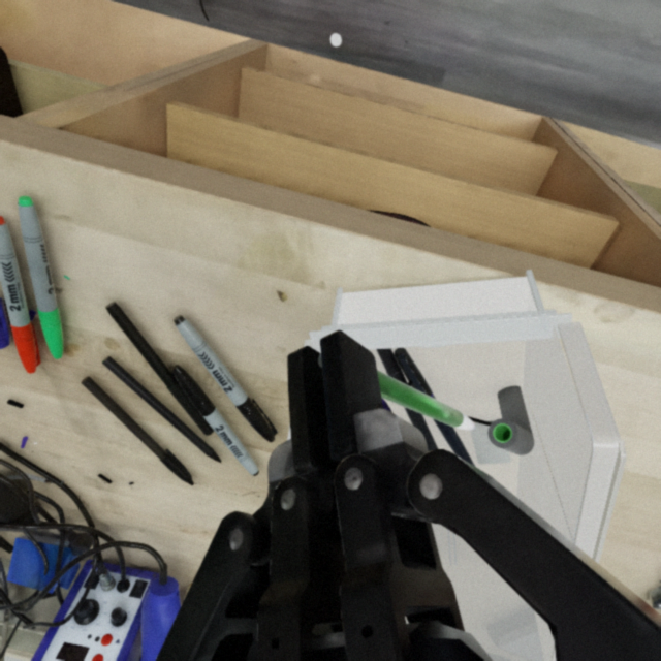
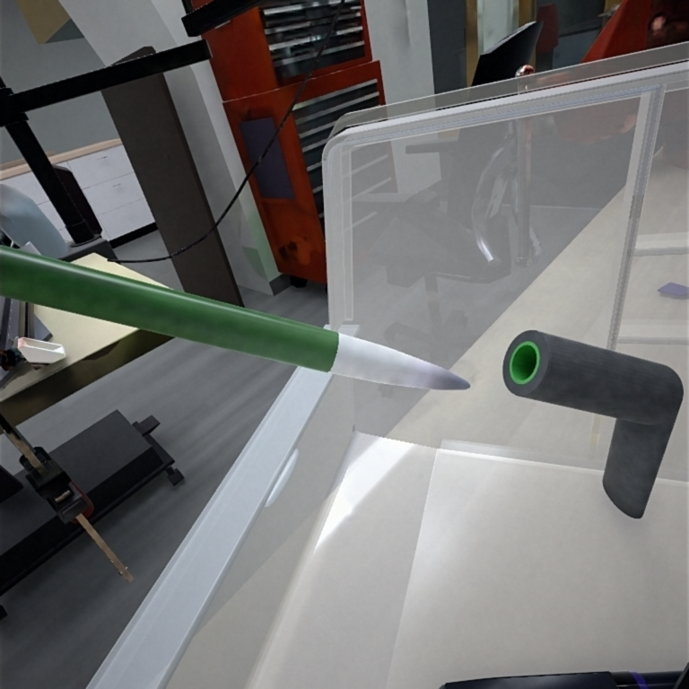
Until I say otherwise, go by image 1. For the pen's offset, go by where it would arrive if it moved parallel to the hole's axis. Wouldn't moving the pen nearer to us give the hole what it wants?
Yes

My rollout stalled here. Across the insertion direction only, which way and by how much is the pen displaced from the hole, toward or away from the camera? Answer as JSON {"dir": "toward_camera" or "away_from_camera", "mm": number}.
{"dir": "away_from_camera", "mm": 9.8}

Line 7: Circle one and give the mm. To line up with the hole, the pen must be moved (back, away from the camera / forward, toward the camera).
Forward, toward the camera, 9.8 mm
